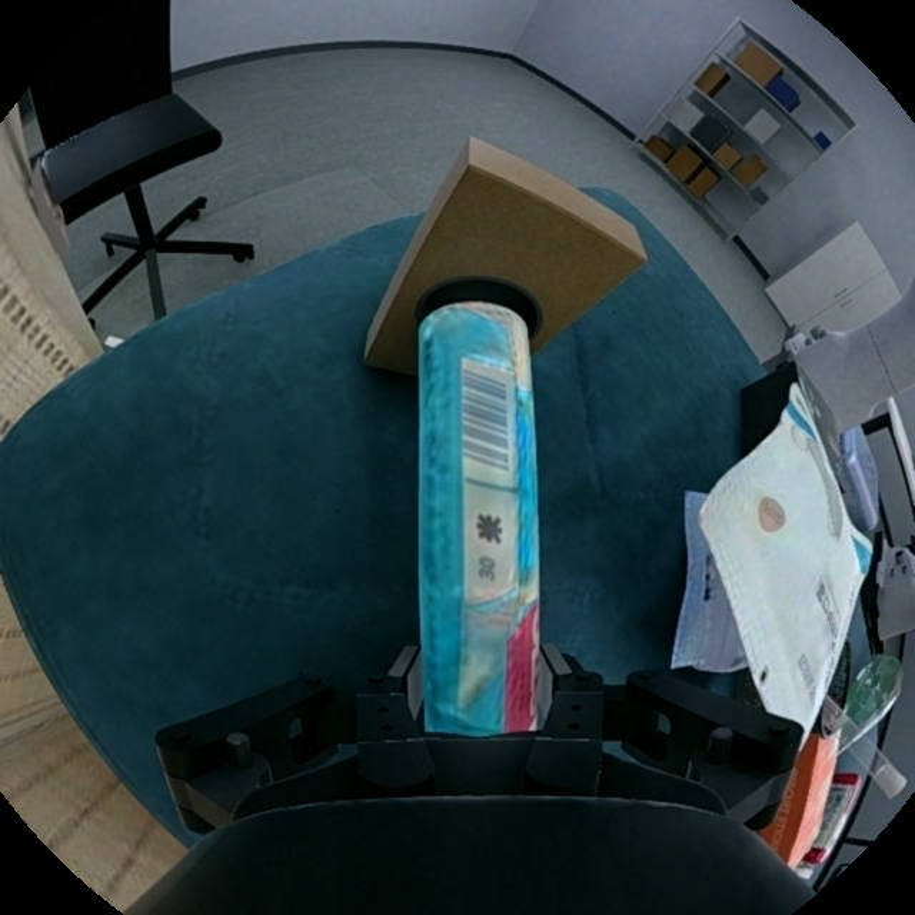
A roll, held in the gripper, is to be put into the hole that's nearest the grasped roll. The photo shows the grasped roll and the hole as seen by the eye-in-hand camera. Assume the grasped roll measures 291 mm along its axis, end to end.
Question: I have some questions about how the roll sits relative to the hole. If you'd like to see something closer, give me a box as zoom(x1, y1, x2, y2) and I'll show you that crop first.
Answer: zoom(250, 260, 820, 830)
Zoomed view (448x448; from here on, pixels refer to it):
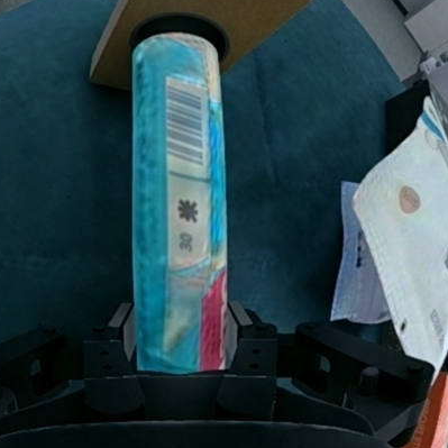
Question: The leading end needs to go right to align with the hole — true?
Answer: yes
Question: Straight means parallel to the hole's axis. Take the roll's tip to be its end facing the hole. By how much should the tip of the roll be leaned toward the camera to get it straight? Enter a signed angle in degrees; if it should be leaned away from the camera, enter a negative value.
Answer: -8°
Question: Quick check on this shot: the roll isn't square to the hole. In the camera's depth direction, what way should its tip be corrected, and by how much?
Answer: Away from the camera, 8°
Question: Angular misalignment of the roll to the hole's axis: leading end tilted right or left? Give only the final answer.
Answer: left
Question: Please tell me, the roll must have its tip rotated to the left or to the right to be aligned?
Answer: To the right.
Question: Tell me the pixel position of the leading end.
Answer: [175, 53]
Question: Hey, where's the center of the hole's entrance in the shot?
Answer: [179, 47]
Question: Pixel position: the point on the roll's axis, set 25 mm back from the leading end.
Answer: [176, 95]
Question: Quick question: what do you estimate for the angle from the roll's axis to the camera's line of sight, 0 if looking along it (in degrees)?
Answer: 60
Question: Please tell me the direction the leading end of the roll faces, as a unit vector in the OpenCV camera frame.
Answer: [-0.01, -0.98, 0.19]
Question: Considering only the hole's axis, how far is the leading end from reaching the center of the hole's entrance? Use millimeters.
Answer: 4.8 mm
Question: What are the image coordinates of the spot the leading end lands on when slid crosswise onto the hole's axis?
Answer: [179, 54]
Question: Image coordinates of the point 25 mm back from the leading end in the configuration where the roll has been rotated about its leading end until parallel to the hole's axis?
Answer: [175, 92]
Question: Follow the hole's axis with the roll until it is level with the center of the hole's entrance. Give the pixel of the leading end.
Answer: [175, 46]
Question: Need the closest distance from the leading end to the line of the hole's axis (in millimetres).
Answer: 2.3
